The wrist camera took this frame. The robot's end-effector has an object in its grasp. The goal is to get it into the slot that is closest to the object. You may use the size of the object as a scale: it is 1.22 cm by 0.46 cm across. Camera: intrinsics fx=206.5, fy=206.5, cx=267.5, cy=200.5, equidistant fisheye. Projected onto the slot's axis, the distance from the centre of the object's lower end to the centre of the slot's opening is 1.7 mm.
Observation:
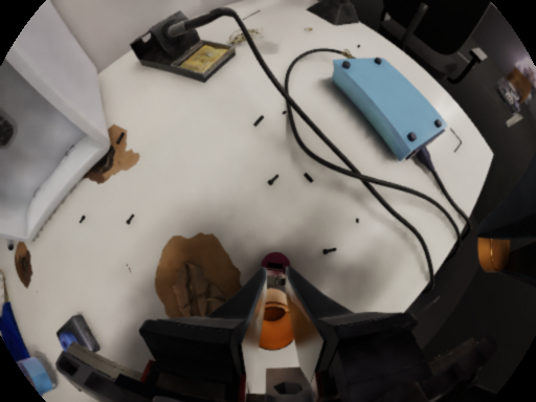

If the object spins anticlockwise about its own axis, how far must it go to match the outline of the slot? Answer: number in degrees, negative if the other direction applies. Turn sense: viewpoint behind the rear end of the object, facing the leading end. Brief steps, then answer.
Across its leading end, its midline runs from (265, 272) to (281, 274)
Matched to the slot, that would run from (265, 272) to (281, 274)
So it's rolled about 0°
Final answer: 0
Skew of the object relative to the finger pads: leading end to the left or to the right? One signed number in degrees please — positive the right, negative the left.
-1
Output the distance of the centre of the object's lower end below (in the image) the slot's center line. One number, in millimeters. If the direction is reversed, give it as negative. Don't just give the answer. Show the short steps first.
Leading end at (273, 273), slot at (275, 266)
Gap along the axis ≈ 1.7 mm
Pushed straight in, it lands at (273, 273)
Its miss has a component of 6.9 px toward the bottom of the picture
Scale that way ≈ 1.28 px/mm
Offset = 6.9 / 1.28 = 5.4 mm
Final answer: 5.4
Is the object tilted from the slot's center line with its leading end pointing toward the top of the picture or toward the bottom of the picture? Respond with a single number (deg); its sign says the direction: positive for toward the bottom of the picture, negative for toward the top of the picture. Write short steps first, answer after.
Leading end at (273, 273)
30 mm back along its center line: (275, 279)
If it were straight, that would be at (275, 278)
The difference has a component of 0.9 px toward the bottom of the picture
At about 1.58 px/mm, that's 0.9 / 1.58 = 0.6 mm
Its rear end leans asin(0.6 / 30) = 1° that way, so its leading end points toward the top of the picture
Final answer: -1
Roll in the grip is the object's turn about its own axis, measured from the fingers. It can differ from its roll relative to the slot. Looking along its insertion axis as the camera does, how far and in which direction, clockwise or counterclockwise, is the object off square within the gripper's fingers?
It's 9° clockwise off square in the fingers.
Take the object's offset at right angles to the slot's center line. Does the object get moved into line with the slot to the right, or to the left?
right
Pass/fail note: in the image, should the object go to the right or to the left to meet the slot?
To the right
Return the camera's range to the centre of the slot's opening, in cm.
16.1 cm
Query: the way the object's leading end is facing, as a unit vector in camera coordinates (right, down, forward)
[-0.01, 0.24, 0.97]
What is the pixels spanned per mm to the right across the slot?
1.3
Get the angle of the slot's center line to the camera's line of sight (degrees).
4°
